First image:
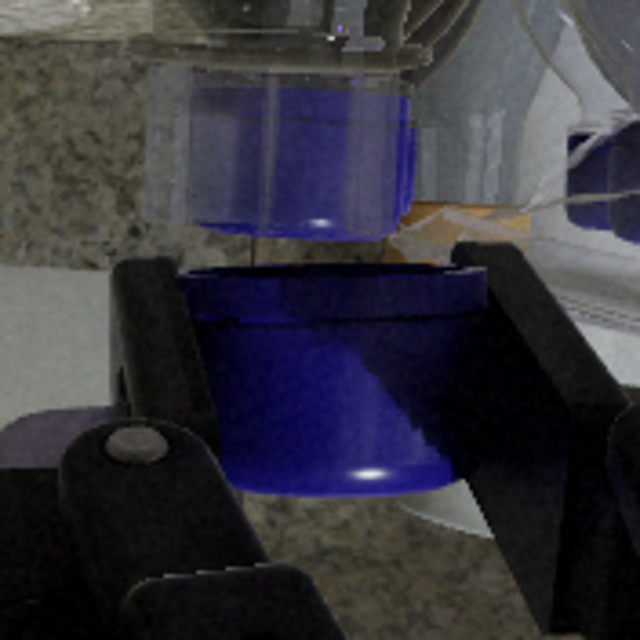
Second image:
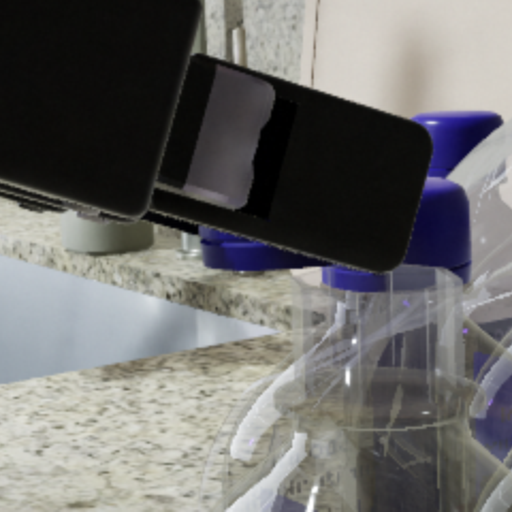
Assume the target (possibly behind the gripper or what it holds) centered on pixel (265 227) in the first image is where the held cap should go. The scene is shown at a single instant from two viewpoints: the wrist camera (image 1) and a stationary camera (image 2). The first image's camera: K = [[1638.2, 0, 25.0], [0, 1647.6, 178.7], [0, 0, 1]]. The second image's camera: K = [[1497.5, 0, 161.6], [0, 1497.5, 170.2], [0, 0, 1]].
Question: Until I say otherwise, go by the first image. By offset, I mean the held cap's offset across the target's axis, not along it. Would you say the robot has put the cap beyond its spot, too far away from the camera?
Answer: No
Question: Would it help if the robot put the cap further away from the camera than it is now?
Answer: Yes
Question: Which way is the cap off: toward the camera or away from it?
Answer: Toward the camera, 8.4 mm.
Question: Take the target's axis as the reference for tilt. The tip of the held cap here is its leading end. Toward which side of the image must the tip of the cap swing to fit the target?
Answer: Right
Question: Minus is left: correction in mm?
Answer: -6.1 mm
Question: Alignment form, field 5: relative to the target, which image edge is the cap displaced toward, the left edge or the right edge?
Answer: Right edge
